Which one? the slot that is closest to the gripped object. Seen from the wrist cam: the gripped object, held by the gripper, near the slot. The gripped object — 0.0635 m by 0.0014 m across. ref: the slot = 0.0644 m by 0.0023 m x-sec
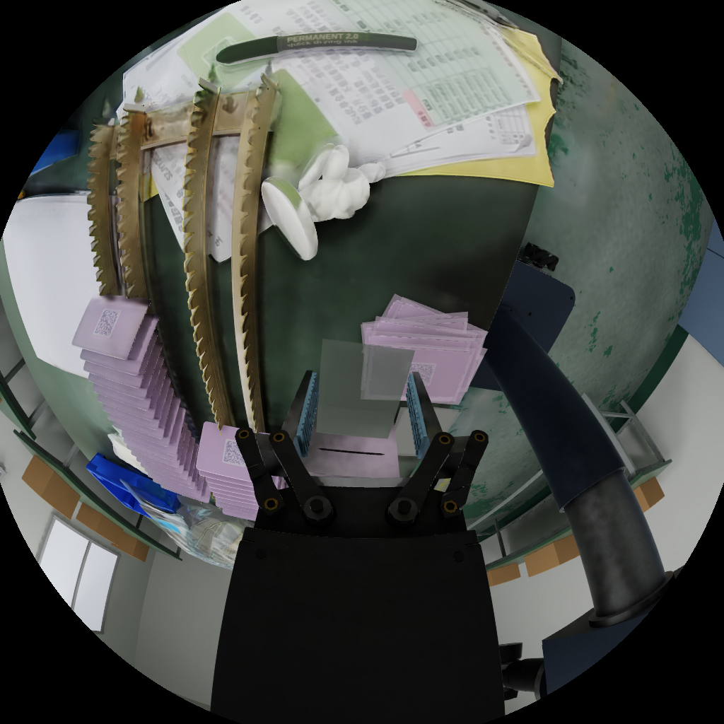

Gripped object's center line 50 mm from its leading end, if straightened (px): [360, 395]
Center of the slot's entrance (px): [351, 452]
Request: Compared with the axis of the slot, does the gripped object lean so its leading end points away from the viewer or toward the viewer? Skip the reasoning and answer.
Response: Toward
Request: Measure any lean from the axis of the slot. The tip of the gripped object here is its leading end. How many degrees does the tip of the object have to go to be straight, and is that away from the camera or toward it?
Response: 4.5°, away from the camera
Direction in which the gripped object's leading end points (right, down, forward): [-0.15, 0.84, 0.52]
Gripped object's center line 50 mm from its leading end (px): [360, 392]
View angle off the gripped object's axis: 42.1°
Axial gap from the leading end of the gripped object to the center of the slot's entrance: 25 mm
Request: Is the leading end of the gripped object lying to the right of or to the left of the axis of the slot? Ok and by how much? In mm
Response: Left, 2 mm
